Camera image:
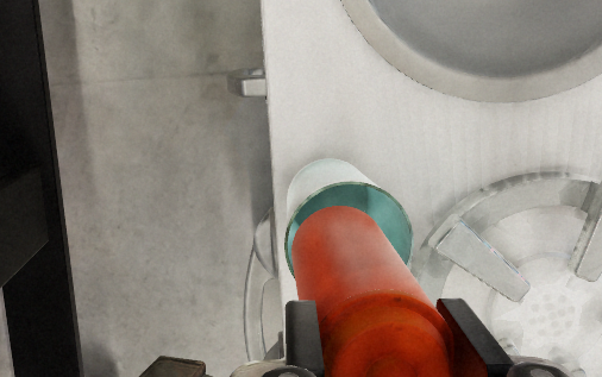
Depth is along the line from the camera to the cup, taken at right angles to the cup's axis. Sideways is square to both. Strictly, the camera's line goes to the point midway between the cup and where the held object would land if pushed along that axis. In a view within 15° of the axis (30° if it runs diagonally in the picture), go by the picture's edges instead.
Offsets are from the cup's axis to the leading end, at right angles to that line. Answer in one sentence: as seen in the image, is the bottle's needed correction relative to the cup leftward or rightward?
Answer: Its needed correction is rightward.
